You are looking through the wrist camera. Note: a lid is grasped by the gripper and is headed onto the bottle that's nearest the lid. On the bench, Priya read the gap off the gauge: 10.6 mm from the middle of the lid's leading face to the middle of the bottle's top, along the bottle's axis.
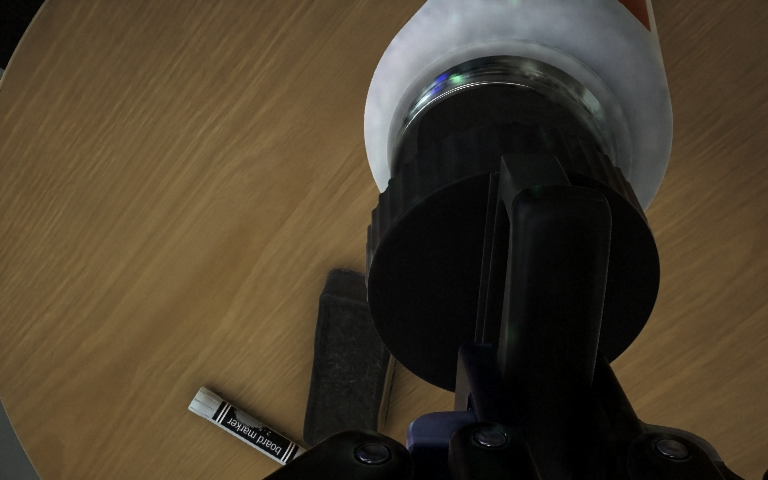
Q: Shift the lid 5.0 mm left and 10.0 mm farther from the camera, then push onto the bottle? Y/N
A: No. That move goes the wrong way. Swing the lid's tail end 14° left and 3° closer to the camera, pivoting on its leading end. Move the lid 5.0 mm left and 10.0 mm closer to the camera. Then push it straight on.
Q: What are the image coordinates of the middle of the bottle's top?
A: [496, 187]
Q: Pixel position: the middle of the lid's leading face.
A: [501, 244]
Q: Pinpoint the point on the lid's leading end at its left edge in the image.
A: [367, 225]
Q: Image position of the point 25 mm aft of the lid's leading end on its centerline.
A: [514, 305]
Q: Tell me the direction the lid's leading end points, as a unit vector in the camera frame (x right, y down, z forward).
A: [0.00, -0.55, 0.83]
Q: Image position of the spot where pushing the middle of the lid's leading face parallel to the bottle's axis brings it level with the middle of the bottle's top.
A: [506, 225]
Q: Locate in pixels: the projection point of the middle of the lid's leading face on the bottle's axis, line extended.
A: [491, 204]
